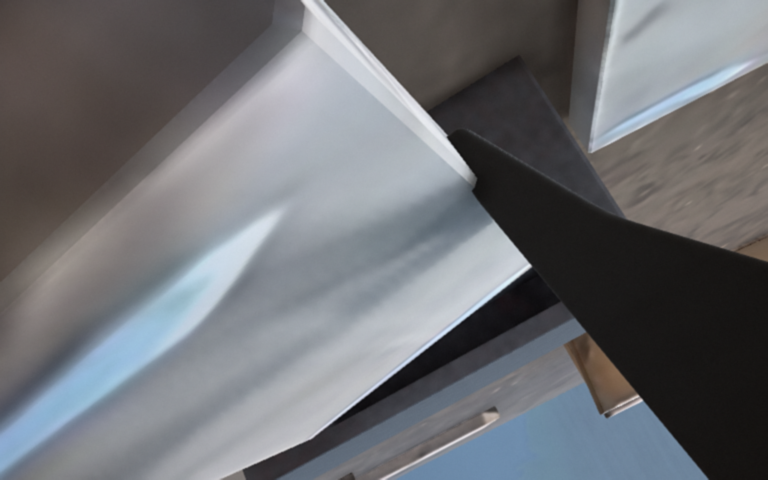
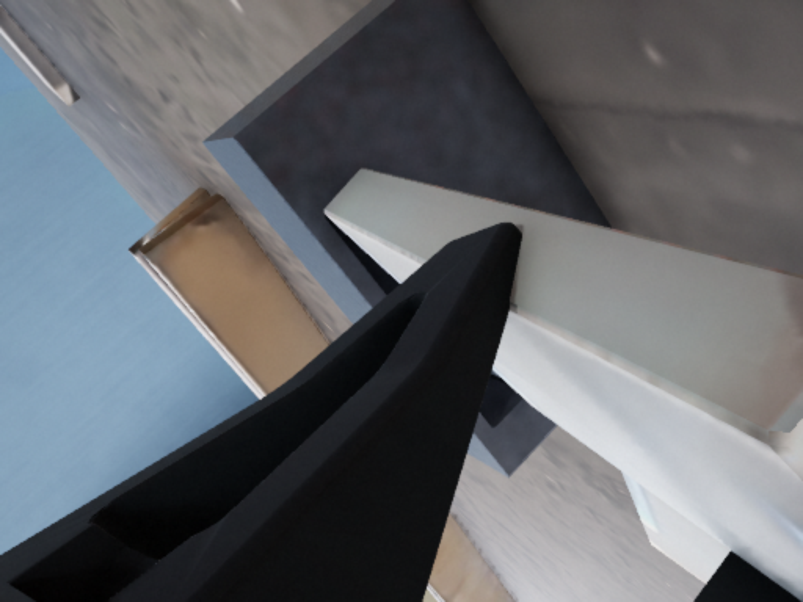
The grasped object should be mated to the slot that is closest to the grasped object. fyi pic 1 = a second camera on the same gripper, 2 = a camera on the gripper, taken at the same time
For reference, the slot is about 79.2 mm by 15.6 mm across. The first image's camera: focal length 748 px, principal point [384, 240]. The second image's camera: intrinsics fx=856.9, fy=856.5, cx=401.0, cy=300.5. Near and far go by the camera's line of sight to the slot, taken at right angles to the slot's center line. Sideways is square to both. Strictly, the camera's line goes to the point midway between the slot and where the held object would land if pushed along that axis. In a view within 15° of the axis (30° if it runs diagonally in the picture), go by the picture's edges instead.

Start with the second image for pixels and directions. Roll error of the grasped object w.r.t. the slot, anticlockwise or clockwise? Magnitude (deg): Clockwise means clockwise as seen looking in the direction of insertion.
8.2° anticlockwise
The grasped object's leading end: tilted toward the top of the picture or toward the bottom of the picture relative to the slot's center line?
up
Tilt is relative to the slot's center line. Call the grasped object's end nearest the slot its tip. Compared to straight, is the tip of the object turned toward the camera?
No
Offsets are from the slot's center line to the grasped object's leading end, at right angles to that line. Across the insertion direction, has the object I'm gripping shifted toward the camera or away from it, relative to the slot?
It has shifted toward the camera.
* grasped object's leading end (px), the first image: [408, 327]
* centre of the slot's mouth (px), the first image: [442, 332]
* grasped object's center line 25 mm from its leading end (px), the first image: [379, 330]
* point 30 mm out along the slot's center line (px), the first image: [410, 317]
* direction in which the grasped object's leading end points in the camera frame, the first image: [0.29, 0.08, 0.95]
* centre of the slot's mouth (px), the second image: [434, 309]
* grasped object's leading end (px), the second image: [450, 292]
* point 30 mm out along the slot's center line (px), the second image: [492, 327]
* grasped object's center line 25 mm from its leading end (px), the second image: [488, 313]
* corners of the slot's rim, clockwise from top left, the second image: [322, 215], [367, 174], [530, 391], [493, 429]
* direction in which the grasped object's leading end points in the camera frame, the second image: [-0.29, -0.20, 0.94]
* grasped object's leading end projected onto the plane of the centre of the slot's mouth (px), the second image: [430, 287]
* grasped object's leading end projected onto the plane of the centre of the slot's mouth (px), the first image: [420, 332]
